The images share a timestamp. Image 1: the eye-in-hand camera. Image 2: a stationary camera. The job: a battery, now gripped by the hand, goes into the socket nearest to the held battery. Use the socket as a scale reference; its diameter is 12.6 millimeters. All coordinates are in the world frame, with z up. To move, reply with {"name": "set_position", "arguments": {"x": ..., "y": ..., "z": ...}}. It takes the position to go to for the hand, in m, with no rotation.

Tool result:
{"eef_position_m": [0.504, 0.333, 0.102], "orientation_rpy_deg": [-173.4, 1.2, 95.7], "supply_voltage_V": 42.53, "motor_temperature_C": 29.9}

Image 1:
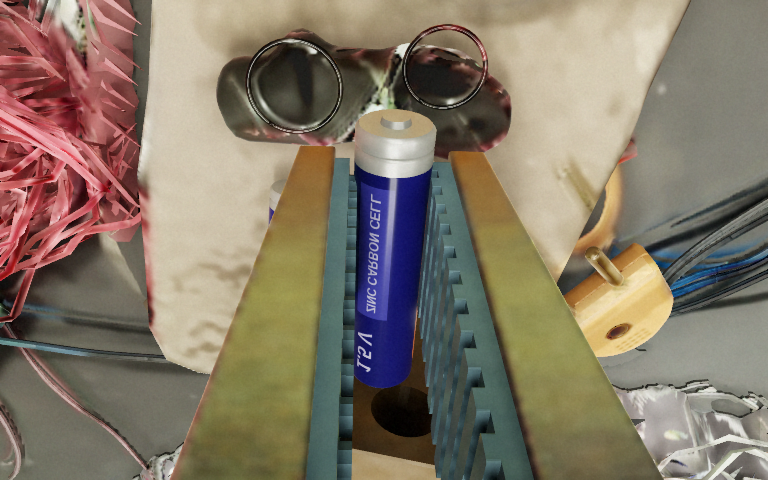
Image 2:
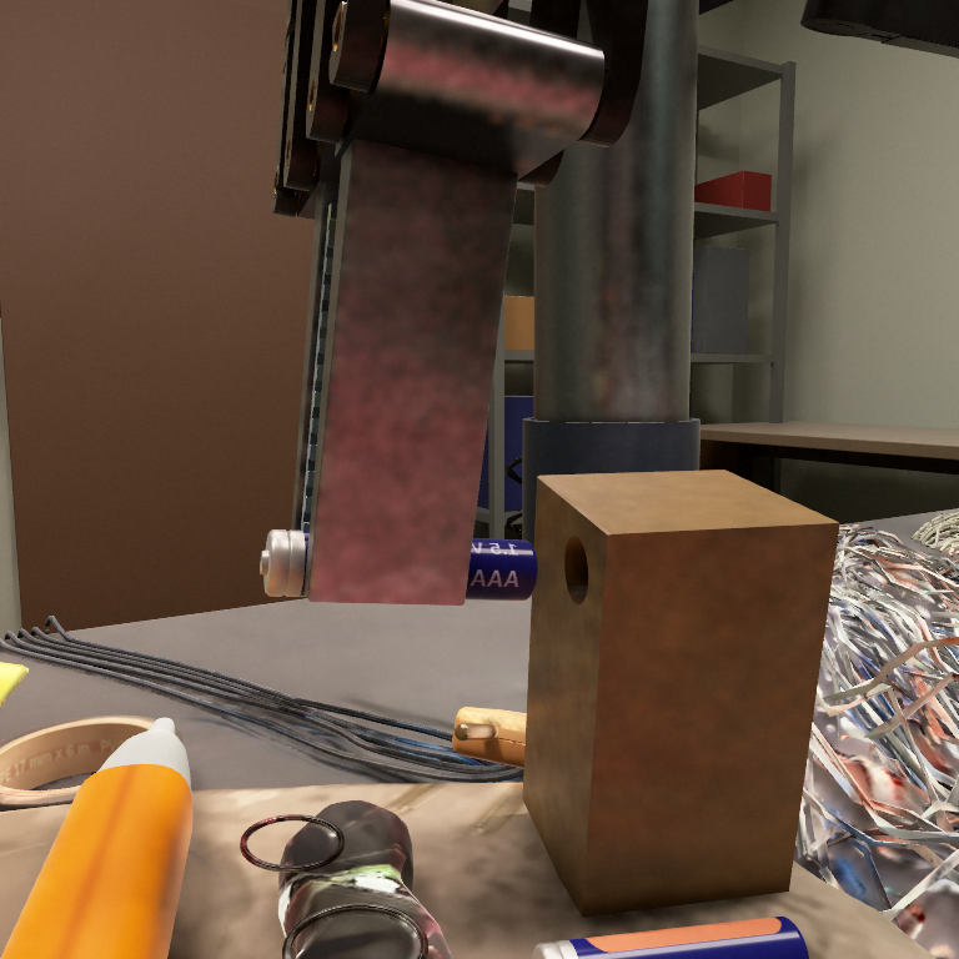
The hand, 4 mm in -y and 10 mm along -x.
{"name": "set_position", "arguments": {"x": 0.494, "y": 0.329, "z": 0.102}}
